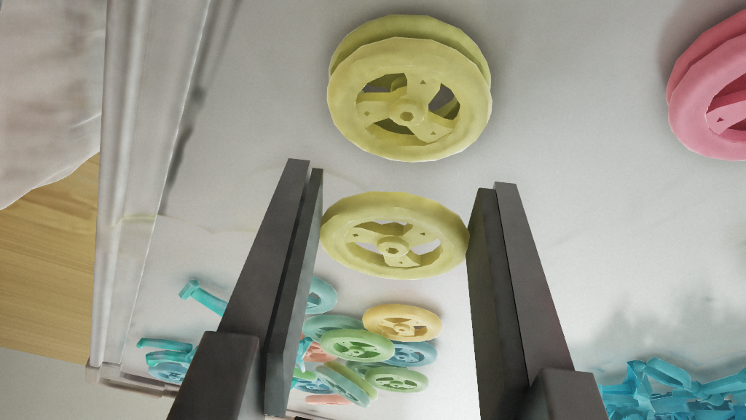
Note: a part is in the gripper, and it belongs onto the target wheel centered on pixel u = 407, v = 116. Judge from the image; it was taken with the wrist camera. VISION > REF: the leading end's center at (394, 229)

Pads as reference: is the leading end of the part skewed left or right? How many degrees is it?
2° right
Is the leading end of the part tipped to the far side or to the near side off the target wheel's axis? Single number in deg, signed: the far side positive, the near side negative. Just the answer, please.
0
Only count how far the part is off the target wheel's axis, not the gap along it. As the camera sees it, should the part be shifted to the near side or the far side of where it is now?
the near side
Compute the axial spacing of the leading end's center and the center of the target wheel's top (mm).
12.4
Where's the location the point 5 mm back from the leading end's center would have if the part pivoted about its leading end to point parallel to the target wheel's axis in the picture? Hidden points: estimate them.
(392, 250)
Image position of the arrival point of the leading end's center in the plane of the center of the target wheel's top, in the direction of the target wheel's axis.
(400, 179)
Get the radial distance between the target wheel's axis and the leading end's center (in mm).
20.1
